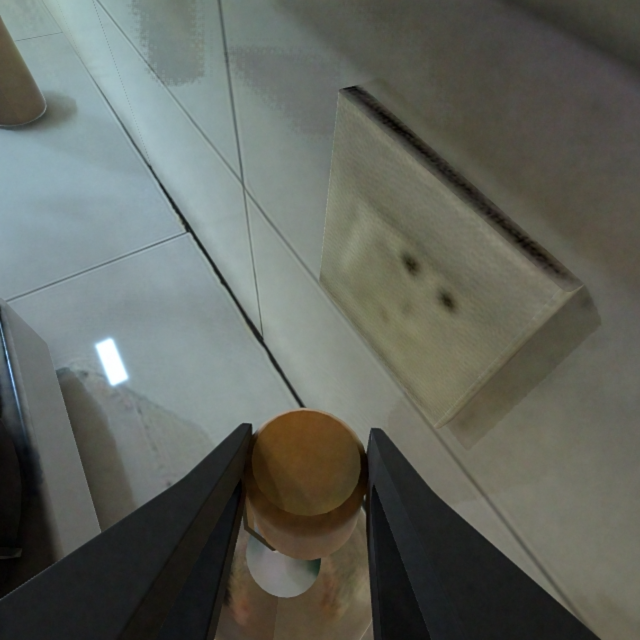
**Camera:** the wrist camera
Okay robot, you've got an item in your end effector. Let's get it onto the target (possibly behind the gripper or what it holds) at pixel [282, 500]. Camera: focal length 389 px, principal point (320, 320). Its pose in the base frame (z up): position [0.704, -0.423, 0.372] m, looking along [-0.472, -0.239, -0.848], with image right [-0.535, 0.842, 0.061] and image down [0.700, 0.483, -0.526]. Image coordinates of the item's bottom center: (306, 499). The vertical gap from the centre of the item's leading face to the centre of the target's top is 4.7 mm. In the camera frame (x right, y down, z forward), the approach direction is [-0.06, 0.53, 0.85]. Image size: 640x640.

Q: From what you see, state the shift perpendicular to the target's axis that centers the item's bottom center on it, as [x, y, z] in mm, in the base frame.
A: [3.9, -6.3, 0.0]
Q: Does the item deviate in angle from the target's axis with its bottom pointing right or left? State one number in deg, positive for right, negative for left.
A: -2
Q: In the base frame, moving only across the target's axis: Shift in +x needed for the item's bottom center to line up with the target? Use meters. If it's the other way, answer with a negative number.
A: 0.004
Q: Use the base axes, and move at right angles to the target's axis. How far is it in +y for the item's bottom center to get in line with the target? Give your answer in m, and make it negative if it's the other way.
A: -0.006
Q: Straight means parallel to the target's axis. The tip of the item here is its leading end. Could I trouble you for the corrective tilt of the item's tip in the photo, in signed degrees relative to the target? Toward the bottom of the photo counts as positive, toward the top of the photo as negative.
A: -13°
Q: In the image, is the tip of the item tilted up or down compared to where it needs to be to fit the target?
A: down
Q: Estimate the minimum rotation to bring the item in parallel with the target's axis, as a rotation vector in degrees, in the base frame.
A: [-6, 12, 0]
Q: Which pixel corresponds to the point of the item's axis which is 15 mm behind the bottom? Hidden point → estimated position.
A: (309, 479)
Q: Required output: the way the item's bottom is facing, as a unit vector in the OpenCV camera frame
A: [-0.09, 0.70, 0.71]
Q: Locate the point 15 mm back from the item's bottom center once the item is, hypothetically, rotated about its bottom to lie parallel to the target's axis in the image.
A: (307, 491)
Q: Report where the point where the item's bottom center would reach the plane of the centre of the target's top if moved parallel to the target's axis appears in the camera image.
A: (305, 501)
